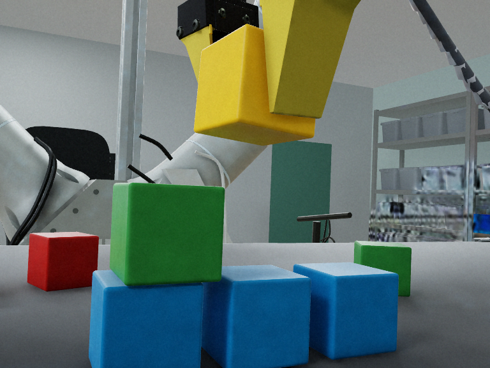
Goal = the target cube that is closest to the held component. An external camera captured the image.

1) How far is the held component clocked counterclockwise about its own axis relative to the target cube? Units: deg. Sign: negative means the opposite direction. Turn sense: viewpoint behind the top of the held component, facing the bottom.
8
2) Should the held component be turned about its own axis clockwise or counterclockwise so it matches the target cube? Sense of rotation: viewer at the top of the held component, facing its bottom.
Clockwise
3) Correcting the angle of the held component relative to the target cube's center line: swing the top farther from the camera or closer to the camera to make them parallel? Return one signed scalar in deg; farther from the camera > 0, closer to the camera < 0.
-3
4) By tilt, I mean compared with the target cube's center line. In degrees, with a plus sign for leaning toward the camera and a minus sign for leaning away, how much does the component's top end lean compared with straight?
-3°
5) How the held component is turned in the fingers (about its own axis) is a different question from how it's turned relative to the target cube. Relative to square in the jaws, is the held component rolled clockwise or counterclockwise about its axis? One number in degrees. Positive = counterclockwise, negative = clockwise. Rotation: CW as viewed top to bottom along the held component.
-7
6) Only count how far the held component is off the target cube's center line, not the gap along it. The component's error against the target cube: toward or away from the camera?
Toward
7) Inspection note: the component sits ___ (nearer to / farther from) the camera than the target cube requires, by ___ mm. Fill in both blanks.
Nearer to, 12.9 mm
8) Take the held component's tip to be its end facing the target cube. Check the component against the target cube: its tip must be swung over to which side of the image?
Right
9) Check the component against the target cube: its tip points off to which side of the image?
Left
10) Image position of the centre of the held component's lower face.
(252, 135)
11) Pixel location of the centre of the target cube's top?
(254, 271)
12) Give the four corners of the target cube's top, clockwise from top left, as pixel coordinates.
(201, 266), (272, 264), (313, 277), (232, 281)
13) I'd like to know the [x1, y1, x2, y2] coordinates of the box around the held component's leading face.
[192, 121, 315, 146]
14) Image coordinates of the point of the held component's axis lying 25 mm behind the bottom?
(258, 63)
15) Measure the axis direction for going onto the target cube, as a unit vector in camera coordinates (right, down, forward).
[-0.04, 1.00, -0.03]
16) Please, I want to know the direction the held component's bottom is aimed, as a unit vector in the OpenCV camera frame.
[-0.09, 0.99, -0.08]
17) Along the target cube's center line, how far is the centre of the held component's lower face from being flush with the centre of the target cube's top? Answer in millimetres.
47.7 mm
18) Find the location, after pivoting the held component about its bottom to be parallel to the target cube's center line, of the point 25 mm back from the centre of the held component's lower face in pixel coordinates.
(254, 61)
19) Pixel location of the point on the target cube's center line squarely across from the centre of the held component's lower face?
(259, 140)
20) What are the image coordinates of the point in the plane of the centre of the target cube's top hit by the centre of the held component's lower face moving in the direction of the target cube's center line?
(246, 278)
